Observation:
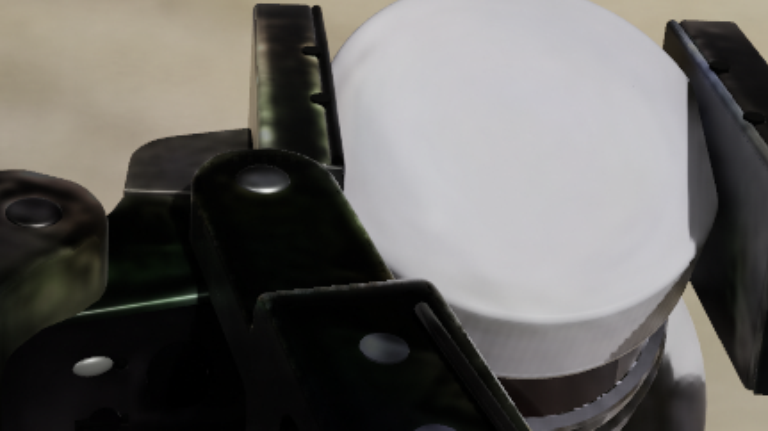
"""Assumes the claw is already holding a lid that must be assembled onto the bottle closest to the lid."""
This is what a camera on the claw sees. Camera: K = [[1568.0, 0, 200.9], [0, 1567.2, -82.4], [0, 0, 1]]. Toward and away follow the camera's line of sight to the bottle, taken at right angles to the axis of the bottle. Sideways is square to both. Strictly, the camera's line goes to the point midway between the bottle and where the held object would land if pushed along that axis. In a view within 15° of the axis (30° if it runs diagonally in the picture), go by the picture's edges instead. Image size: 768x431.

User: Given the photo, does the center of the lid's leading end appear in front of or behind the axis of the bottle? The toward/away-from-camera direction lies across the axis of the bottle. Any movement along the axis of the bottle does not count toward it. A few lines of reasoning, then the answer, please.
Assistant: Bottom at (498, 196), bottle at (507, 272)
Gap along the axis ≈ 12.1 mm
Pushed straight on, it lands at (481, 245)
Its miss has a component of 15.3 px away from the viewer
Scale that way ≈ 8.36 px/mm
Offset = 15.3 / 8.36 = 1.8 mm
=> behind
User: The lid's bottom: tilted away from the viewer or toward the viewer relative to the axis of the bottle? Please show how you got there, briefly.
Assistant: Bottom at (498, 196)
10 mm back along its center line: (514, 142)
If it were straight, that would be at (513, 150)
The difference has a component of 7.6 px away from the viewer
At about 8.87 px/mm, that's 7.6 / 8.87 = 0.9 mm
Its tail end leans asin(0.9 / 10) = 5° that way, so its bottom points toward the viewer
=> toward
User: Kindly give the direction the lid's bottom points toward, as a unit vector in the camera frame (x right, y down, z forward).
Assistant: [-0.02, 0.66, 0.75]
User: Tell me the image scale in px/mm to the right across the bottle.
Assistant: 9.6
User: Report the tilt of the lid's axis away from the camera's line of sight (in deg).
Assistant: 33°
